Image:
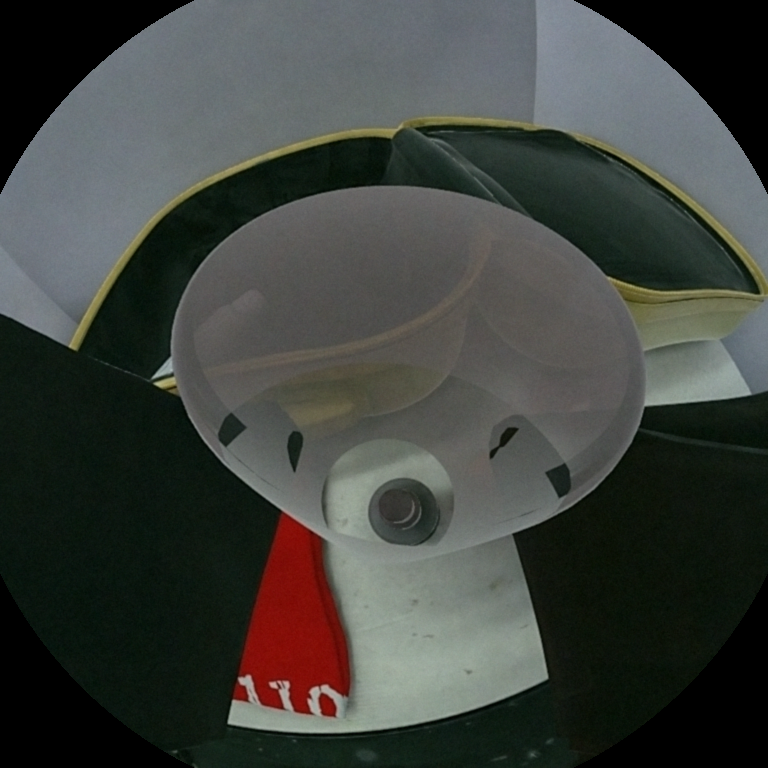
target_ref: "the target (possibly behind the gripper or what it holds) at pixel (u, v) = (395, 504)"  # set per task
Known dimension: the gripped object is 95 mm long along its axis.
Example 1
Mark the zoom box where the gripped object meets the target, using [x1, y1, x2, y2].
[280, 400, 500, 620]
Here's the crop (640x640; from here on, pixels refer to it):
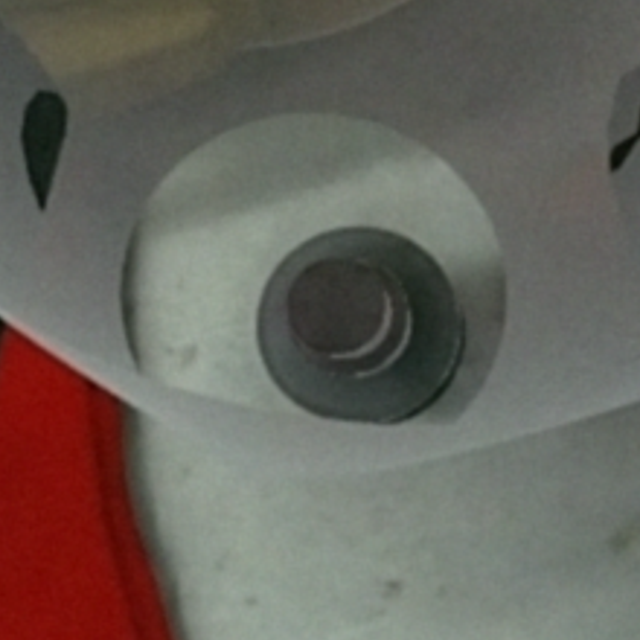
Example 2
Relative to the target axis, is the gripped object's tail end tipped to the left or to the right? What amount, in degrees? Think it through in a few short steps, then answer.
Leading end at (315, 287)
50 mm back along its center line: (340, 130)
If it were straight, that would be at (226, 207)
The difference has a component of 111.7 px to the right
At about 13.46 px/mm, that's 111.7 / 13.46 = 8.3 mm
Its tail end leans asin(8.3 / 50) = 10° that way, so its leading end points to the left
Answer: Right, 10°
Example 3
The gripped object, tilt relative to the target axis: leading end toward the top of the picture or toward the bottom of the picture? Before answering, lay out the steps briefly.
Leading end at (315, 287)
50 mm back along its center line: (340, 130)
If it were straight, that would be at (226, 207)
The difference has a component of 77.5 px toward the top of the picture
At about 13.05 px/mm, that's 77.5 / 13.05 = 5.9 mm
Its tail end leans asin(5.9 / 50) = 7° that way, so its leading end points toward the bottom of the picture
Answer: Down
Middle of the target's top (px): (334, 304)
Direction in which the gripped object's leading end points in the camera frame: [-0.02, 0.58, 0.81]
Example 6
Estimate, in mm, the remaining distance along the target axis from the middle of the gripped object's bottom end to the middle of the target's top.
Hard to tell from nearly end-on: probably 13 to 28 mm. A look from the side would help.
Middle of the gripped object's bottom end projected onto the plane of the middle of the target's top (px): (335, 305)
